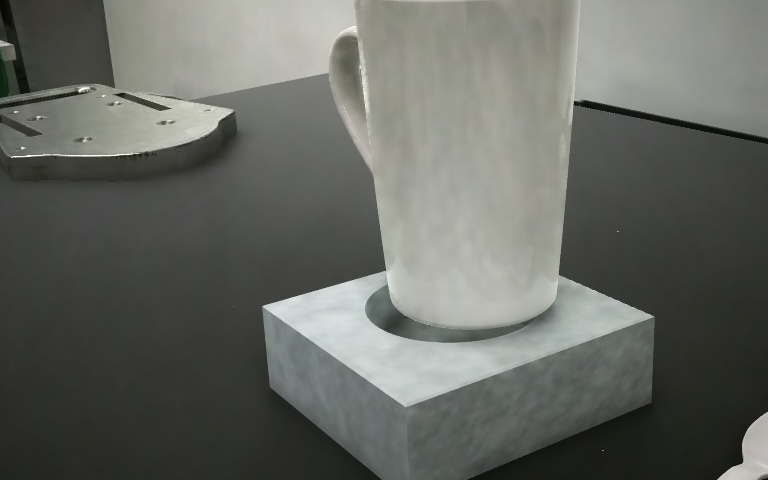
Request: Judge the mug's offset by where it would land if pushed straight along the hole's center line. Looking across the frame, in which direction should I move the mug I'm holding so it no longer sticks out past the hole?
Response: To the left.

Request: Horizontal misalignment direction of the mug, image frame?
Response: right

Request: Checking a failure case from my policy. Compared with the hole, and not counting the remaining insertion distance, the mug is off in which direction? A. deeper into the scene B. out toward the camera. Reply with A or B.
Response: A

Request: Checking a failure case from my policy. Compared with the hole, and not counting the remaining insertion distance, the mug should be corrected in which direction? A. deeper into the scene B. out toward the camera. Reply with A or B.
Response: B

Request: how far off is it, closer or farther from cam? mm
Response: farther, 1.8 mm
